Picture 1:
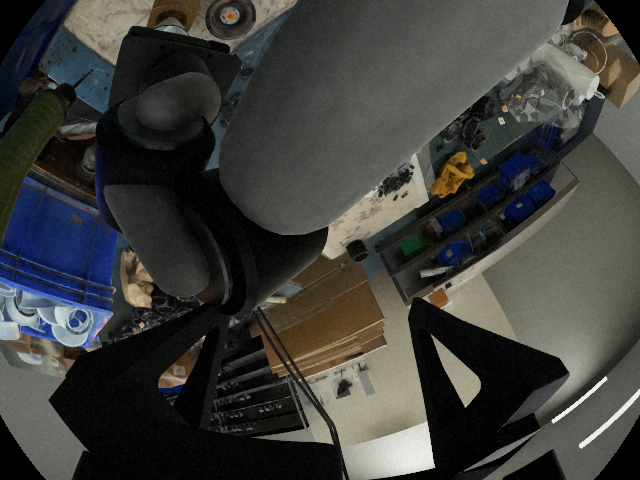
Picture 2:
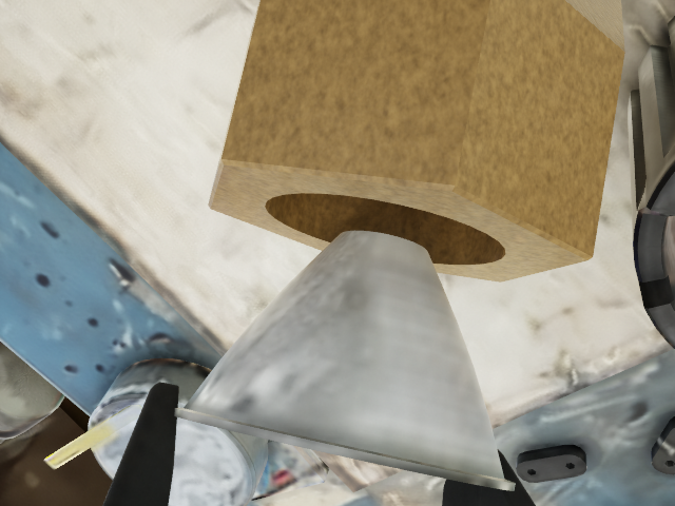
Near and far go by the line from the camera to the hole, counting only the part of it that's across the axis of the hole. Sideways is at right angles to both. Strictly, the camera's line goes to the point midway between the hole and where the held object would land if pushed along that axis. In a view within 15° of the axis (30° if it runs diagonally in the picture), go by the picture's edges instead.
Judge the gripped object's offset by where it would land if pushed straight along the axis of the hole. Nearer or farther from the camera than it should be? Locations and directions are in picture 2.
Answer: nearer
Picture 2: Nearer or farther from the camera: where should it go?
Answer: farther
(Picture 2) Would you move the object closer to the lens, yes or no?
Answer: No
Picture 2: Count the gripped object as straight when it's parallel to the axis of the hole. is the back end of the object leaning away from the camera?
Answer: no
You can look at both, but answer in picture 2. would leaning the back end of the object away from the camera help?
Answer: yes
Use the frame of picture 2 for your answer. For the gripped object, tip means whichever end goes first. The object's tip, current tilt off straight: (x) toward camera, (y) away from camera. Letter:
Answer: y
